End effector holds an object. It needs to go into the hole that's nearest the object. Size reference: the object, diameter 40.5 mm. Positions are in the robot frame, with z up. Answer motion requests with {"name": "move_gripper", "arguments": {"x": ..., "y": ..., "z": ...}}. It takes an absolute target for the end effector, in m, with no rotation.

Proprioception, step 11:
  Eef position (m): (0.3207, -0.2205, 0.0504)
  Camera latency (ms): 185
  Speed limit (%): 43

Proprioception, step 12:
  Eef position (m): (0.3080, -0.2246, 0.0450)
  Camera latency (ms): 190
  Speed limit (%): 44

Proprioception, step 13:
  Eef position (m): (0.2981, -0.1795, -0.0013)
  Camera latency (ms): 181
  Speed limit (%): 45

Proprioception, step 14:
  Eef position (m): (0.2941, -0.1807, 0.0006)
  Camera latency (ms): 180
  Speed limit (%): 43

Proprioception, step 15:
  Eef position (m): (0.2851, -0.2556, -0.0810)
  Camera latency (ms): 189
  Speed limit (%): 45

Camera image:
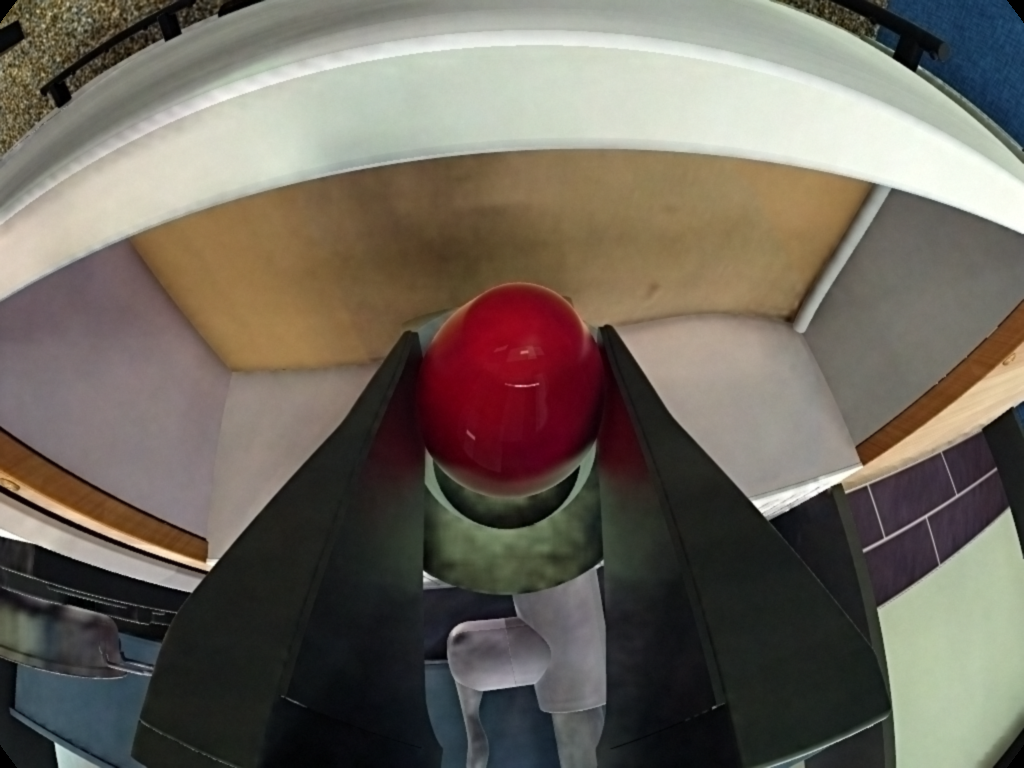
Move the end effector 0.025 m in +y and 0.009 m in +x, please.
{"name": "move_gripper", "arguments": {"x": 0.2941, "y": -0.2306, "z": -0.0810}}
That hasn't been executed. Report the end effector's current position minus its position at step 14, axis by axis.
(-0.0090, -0.0749, -0.0816)
